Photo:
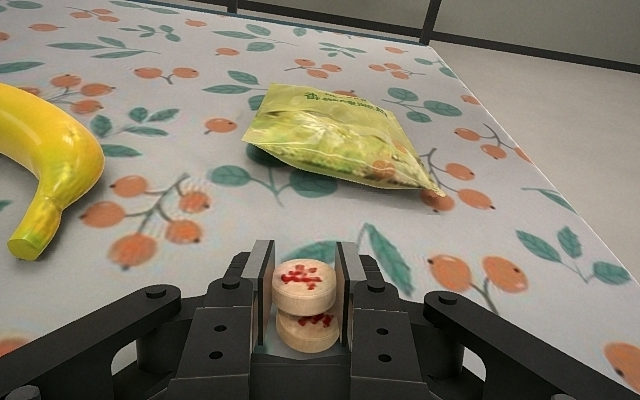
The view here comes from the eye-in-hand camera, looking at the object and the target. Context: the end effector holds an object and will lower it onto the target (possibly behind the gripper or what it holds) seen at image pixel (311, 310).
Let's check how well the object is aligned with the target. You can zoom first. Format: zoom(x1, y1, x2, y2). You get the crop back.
zoom(220, 230, 360, 370)
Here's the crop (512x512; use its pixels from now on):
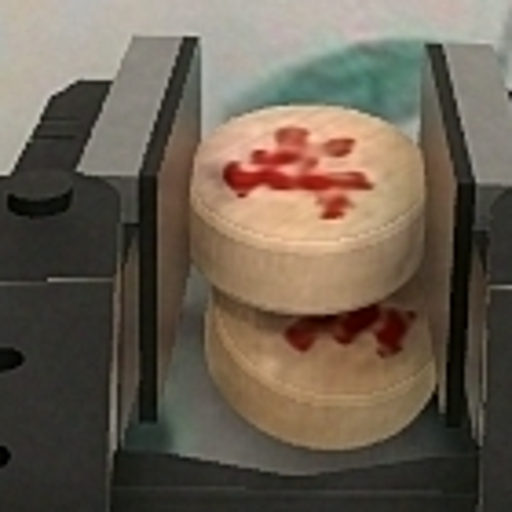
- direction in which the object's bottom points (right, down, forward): [-0.03, 0.91, 0.41]
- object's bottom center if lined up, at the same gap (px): (337, 274)
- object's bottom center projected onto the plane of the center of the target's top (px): (303, 261)
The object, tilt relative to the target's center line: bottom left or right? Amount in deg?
right, 8.0°
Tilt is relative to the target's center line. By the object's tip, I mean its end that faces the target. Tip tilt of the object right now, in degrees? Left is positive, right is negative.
-8.0°
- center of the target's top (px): (333, 293)
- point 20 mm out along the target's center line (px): (363, 153)
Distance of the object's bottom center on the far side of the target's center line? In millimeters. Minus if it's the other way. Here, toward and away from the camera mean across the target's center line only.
3.4
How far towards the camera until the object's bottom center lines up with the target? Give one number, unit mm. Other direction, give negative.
3.4
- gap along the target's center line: 2.9 mm
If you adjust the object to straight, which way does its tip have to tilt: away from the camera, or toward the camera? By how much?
Away from the camera, 10.0 degrees
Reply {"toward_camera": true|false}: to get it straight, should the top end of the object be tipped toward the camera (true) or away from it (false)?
{"toward_camera": true}
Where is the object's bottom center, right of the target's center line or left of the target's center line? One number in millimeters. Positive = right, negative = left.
-3.7
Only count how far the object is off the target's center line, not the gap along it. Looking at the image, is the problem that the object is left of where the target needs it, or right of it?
It's left of it.
